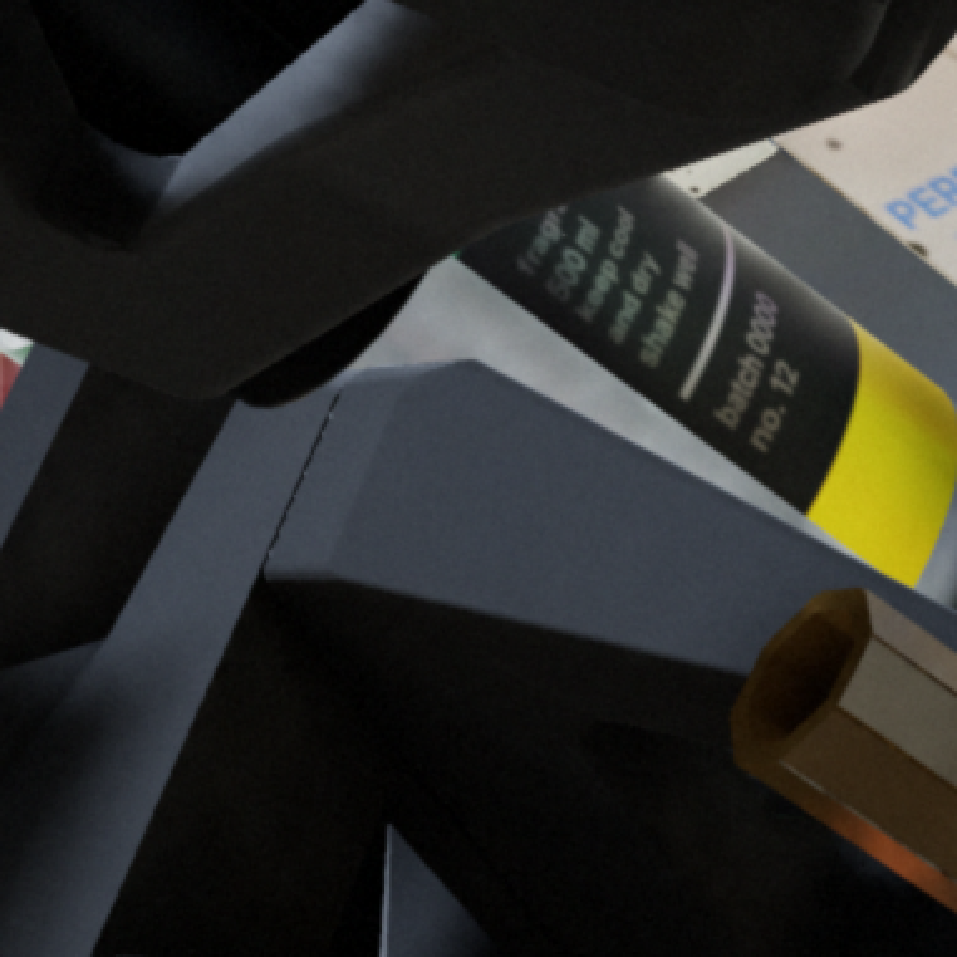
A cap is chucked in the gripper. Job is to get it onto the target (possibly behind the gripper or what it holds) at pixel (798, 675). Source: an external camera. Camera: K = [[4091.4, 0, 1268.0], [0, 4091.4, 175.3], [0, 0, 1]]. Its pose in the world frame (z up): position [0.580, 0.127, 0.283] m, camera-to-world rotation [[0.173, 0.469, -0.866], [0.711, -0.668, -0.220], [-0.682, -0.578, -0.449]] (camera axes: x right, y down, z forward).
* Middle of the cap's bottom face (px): [353, 294]
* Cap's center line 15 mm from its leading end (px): [133, 117]
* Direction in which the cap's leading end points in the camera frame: [0.64, 0.61, 0.47]
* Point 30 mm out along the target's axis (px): [377, 374]
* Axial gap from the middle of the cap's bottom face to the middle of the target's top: 33.3 mm
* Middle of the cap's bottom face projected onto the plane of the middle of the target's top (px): [819, 630]
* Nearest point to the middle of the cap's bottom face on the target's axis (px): [328, 339]
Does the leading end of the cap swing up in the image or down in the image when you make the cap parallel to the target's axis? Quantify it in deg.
Up, 3°
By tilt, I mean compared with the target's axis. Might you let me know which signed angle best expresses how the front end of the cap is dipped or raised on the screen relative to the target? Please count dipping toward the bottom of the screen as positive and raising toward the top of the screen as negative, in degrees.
+3°
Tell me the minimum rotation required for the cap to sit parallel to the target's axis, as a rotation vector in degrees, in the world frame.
[3, -1, 0]
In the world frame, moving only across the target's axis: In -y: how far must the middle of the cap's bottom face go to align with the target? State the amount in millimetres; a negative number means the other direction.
1.9
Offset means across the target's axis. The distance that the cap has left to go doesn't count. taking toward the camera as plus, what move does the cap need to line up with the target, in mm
+1.2 mm
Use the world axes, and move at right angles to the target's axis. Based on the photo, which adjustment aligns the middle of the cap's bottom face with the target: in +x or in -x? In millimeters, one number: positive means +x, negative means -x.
2.2
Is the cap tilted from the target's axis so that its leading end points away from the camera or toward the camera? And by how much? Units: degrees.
Away, 2°
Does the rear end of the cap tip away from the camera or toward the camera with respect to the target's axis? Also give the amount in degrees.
Toward, 2°
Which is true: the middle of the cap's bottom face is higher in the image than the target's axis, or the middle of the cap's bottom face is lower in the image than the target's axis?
Higher
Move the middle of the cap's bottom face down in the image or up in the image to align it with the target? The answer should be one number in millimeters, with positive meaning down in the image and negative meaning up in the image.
2.7
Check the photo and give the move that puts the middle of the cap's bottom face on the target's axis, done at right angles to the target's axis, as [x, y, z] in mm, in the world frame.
[2.2, -1.9, 0.0]
